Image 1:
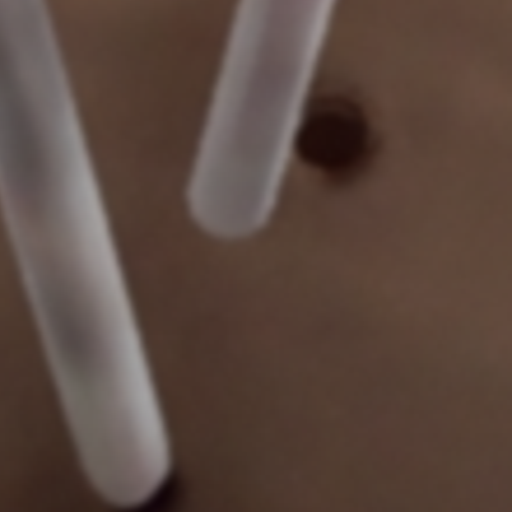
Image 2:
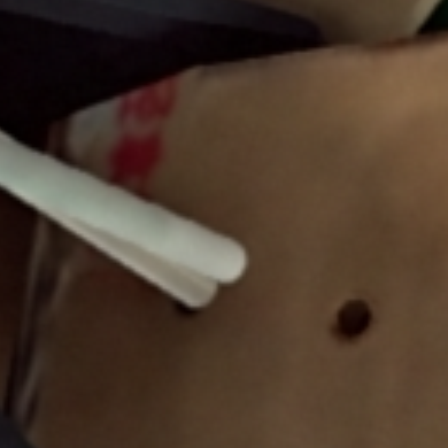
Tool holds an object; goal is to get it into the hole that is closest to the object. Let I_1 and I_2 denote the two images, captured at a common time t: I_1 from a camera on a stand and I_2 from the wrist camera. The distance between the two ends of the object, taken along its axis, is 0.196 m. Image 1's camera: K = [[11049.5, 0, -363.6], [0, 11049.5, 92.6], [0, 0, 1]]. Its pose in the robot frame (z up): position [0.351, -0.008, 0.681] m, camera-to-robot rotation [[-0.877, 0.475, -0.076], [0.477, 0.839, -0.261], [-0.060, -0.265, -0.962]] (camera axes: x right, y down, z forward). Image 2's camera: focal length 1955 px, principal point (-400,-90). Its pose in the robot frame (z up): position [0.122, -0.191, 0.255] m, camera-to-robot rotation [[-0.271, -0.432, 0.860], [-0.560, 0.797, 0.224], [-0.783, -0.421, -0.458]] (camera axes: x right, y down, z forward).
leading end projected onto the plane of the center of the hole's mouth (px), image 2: (292,295)
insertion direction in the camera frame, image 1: [0.06, 0.27, 0.96]
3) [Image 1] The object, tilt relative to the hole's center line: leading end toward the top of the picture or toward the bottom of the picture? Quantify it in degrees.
0.9° down
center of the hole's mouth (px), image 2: (353,317)
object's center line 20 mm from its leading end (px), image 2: (120,213)
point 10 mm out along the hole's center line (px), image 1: (329,87)
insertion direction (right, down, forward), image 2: [0.78, 0.42, 0.46]
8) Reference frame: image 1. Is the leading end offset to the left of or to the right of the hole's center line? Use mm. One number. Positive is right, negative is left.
-5.8
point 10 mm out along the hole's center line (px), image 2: (299,288)
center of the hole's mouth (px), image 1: (329,133)
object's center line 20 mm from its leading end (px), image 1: (257,102)
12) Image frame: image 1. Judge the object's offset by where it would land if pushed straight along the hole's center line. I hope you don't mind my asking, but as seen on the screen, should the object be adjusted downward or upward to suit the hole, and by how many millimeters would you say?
Upward, 6.9 mm
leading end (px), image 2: (231,263)
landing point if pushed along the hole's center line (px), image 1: (230,251)
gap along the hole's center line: 11.2 mm
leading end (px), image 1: (229,201)
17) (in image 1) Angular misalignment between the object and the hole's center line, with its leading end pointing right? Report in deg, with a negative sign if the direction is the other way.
-4.9
